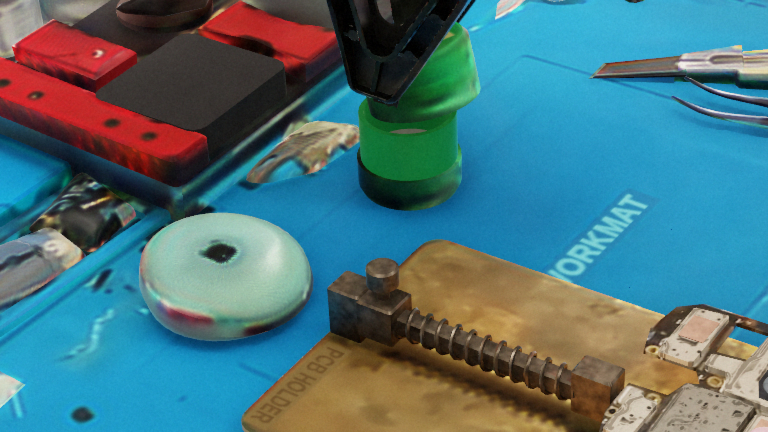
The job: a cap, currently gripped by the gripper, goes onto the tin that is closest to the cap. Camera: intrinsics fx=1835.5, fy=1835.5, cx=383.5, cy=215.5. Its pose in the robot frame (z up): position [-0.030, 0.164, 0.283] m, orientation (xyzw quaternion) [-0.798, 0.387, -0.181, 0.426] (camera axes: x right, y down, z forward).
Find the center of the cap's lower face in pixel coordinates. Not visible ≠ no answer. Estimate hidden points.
[424, 98]

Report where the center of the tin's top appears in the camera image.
[407, 110]

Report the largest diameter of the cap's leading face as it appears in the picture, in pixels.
113 px

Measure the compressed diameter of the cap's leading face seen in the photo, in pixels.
42 px

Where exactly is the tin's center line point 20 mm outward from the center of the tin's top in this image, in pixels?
[404, 44]

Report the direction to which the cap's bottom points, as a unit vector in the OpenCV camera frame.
[0.22, 0.88, 0.43]

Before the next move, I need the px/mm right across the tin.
3.8

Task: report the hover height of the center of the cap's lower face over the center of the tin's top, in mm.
4.8 mm

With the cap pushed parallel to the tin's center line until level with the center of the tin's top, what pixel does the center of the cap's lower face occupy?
[425, 113]

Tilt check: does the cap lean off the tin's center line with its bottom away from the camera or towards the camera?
towards

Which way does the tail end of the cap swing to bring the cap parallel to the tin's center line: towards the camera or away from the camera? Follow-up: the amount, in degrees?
towards, 8.9°

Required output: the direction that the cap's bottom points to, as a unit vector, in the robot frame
[0.00, -0.23, -0.97]

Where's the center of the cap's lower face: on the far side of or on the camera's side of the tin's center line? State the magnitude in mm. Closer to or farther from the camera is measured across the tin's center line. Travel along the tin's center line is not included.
camera's side, 2.2 mm

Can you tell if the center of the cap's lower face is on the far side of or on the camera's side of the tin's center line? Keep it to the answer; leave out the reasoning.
camera's side

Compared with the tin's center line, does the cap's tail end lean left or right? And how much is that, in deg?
left, 10.3°

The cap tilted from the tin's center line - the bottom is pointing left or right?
right

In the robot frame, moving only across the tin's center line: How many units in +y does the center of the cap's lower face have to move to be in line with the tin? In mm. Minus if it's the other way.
+5.1

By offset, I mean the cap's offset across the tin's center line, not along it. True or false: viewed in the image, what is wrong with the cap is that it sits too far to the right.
True

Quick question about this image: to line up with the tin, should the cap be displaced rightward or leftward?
It should be displaced leftward.

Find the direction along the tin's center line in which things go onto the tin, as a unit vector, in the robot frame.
[0.00, 0.00, -1.00]

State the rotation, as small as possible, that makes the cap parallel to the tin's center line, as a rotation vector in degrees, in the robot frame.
[14, 0, 0]

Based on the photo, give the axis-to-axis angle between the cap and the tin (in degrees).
13.6°
